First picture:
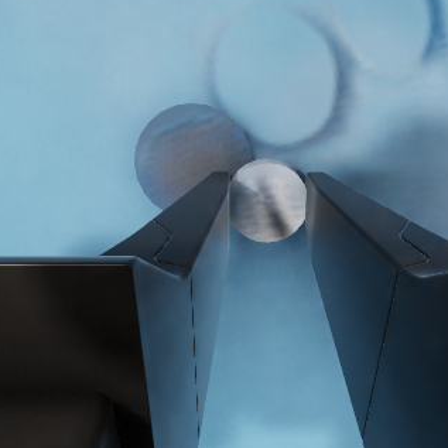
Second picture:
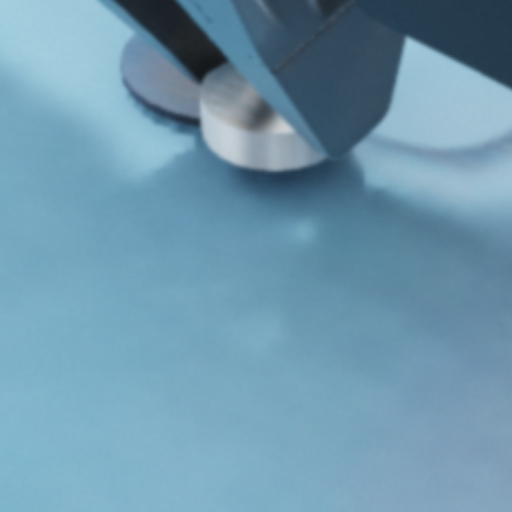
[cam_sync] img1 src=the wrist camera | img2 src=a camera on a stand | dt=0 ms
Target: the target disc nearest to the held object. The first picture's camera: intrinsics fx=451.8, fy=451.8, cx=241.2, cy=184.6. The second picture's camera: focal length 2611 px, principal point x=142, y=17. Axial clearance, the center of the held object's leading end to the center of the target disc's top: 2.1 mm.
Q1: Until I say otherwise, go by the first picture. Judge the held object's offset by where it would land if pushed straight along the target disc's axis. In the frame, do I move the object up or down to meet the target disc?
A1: up
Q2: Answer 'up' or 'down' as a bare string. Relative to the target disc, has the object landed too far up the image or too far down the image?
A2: down
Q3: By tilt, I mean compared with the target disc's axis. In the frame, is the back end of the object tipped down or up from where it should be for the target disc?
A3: down
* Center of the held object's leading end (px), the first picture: x=265, y=197
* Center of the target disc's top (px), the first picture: x=193, y=162
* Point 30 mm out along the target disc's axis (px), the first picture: x=182, y=183
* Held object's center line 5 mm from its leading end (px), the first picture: x=267, y=202
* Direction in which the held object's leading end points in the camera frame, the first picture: [-0.02, -0.23, 0.97]
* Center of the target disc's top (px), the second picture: x=227, y=60
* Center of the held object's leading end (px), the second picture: x=276, y=125
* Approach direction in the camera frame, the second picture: [0.01, 0.85, 0.53]
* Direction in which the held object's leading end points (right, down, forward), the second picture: [0.06, 0.84, 0.55]
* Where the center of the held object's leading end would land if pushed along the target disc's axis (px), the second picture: x=276, y=138
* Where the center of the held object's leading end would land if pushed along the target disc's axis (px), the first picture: x=265, y=195
